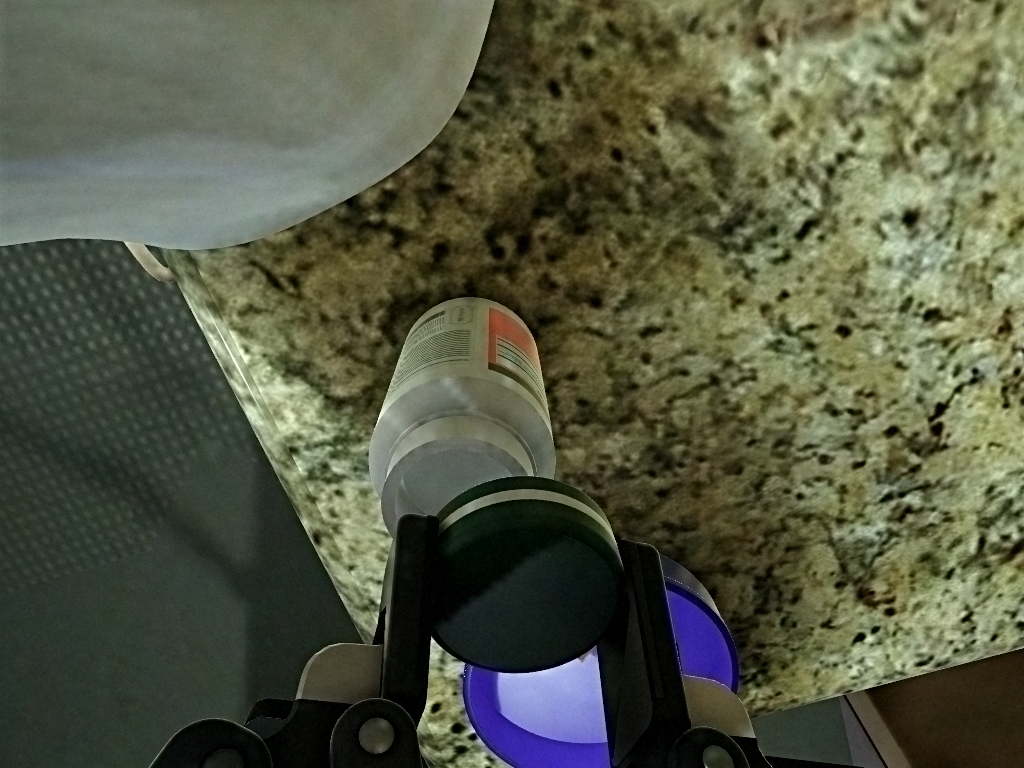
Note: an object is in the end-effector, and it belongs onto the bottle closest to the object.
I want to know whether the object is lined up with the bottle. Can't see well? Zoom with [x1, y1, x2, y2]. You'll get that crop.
[290, 270, 740, 720]
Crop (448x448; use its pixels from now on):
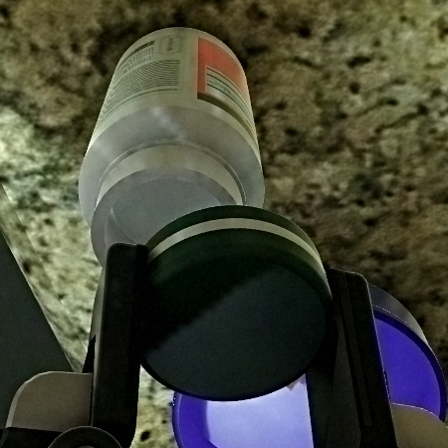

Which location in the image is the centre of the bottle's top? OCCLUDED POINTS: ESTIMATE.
(168, 235)

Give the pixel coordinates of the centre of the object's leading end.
(227, 283)

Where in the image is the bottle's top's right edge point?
(245, 236)

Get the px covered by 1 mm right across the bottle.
4.1

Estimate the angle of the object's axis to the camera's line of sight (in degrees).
41.4°

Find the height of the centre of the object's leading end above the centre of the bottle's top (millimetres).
27 mm

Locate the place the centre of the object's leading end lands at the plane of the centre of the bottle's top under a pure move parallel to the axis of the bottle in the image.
(223, 215)

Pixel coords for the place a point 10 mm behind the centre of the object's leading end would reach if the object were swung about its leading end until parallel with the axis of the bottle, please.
(228, 313)

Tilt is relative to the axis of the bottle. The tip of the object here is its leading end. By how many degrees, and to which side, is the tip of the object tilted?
3.2° to the left

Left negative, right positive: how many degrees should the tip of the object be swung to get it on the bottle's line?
3.2°

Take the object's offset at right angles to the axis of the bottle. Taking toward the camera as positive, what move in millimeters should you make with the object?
-6 mm

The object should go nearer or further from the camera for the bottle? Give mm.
Further, 6 mm.

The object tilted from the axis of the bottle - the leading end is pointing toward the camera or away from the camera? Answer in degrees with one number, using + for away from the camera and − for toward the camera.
-5.9

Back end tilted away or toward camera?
away

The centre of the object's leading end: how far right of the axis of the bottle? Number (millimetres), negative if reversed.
+13

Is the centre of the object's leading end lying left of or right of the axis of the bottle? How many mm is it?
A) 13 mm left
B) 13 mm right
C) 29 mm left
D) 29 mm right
B
